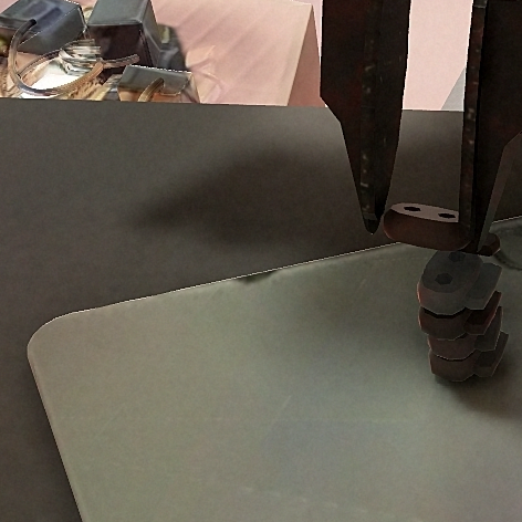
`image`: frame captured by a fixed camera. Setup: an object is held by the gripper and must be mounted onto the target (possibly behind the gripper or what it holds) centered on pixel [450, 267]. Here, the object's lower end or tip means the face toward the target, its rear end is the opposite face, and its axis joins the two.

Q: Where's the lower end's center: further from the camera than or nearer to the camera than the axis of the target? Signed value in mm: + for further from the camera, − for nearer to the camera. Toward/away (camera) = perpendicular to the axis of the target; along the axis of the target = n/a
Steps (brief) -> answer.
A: Lower end at [426, 240], target at [450, 267]
Gap along the axis ≈ 6.0 mm
Pushed straight on, it lands at [427, 259]
Its miss has a component of 9.5 px further from the camera
Scale that way ≈ 2.6 px/mm
Offset = 9.5 / 2.6 = 3.7 mm
Answer: 3.7
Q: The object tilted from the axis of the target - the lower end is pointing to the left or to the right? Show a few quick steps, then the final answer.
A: Lower end at [426, 240]
10 mm back along its center line: [430, 201]
If it were straight, that would be at [424, 207]
The difference has a component of 6.3 px to the right
At about 4.17 px/mm, that's 6.3 / 4.17 = 1.5 mm
Its rear end leans asin(1.5 / 10) = 9° that way, so its lower end points to the left
Answer: left
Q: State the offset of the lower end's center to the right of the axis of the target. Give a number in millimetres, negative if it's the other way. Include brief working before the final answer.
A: Lower end at [426, 240], target at [450, 267]
Gap along the axis ≈ 6.0 mm
Pushed straight on, it lands at [427, 259]
Its miss has a component of 22.3 px to the left
Scale that way ≈ 4.04 px/mm
Offset = 22.3 / 4.04 = 5.5 mm
Answer: -5.5
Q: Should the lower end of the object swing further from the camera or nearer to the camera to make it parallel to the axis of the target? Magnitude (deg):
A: further, 22°
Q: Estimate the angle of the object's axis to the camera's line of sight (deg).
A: 73°
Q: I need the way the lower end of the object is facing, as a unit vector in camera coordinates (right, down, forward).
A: [-0.11, 0.95, 0.31]
